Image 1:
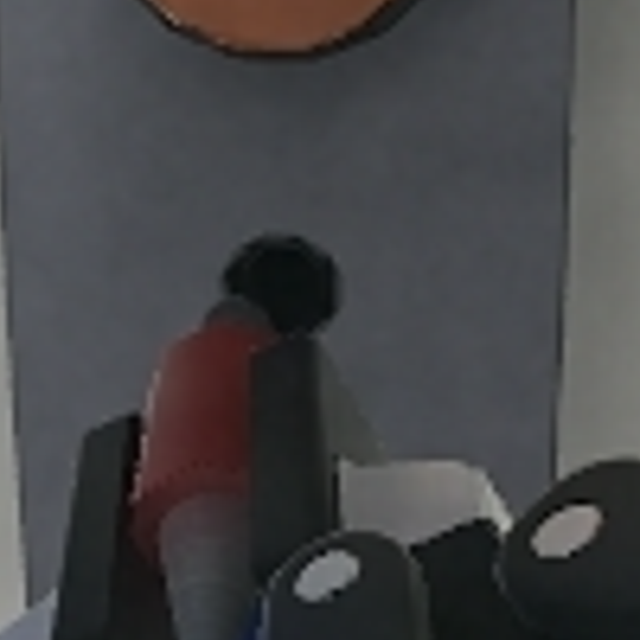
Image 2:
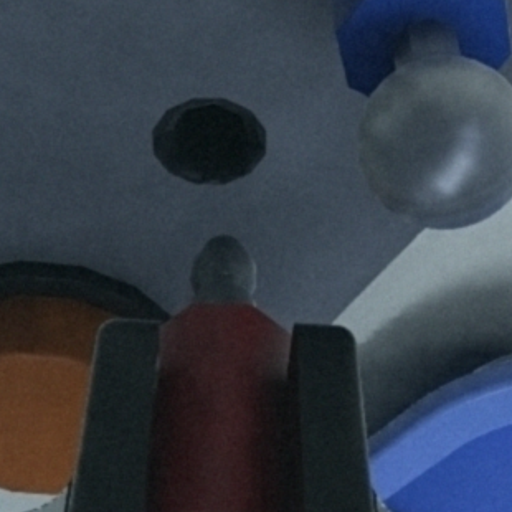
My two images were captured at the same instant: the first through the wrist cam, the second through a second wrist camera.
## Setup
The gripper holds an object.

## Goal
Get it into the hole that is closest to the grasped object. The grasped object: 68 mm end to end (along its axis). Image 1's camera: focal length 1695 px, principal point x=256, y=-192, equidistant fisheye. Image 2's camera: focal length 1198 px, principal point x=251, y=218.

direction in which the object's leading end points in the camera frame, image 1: [0.03, -0.17, 0.98]
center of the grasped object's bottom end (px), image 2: x=224, y=248
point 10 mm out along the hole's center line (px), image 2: x=208, y=194
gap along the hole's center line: 14.9 mm
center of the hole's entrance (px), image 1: x=281, y=290
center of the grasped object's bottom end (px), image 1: x=237, y=314
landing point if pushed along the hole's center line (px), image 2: x=224, y=169
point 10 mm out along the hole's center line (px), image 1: x=275, y=322
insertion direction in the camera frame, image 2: [-0.01, -0.70, 0.71]
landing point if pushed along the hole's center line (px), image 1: x=247, y=266
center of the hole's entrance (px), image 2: x=209, y=142

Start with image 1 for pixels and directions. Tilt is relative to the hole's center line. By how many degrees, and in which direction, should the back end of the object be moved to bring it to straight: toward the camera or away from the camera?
3°, toward the camera

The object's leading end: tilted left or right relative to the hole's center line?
left

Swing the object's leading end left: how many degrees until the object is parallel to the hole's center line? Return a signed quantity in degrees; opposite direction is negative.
-3
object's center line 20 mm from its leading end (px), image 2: x=221, y=365

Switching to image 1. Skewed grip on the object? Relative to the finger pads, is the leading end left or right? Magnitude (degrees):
0°

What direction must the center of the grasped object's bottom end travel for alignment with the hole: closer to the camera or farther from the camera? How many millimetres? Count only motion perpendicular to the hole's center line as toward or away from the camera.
2.3 mm farther

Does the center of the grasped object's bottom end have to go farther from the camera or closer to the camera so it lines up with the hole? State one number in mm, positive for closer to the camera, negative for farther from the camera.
-2.3

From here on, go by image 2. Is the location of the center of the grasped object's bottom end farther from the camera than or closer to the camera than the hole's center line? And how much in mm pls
4.7 mm farther

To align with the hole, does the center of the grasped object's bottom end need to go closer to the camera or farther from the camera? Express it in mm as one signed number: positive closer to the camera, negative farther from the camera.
+4.7
